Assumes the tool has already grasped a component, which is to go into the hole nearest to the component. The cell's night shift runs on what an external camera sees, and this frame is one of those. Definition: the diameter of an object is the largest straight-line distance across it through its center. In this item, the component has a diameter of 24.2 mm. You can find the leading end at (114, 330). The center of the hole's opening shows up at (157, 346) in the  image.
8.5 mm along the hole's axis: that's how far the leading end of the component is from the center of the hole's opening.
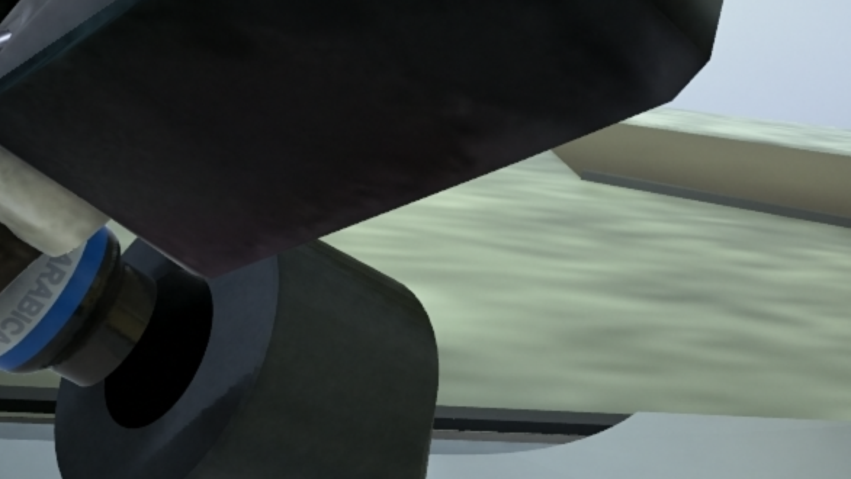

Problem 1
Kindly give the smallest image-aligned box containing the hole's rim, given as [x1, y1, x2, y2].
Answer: [104, 269, 213, 428]

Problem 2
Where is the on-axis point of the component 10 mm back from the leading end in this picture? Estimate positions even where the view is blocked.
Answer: (55, 295)

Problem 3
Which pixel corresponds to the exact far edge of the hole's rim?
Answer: (117, 331)

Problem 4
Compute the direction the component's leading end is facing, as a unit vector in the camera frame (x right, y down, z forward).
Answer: [0.61, 0.53, 0.59]

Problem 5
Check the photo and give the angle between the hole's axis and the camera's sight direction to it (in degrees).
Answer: 59

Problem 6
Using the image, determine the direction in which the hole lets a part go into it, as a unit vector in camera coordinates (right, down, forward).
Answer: [0.59, 0.39, 0.71]

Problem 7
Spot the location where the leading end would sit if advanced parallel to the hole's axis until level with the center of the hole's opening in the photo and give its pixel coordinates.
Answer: (163, 348)

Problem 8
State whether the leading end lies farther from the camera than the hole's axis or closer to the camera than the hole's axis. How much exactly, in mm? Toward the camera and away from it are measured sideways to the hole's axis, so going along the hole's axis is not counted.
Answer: 1.9 mm closer

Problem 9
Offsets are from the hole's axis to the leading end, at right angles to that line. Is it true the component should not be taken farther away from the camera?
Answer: No

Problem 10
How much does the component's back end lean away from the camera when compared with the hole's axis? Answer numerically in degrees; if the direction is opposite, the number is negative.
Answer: 6

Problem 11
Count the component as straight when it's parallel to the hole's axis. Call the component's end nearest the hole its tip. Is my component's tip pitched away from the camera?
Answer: No.

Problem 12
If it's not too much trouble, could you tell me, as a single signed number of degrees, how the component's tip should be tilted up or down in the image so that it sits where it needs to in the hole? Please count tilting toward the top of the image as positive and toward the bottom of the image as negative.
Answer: +8°
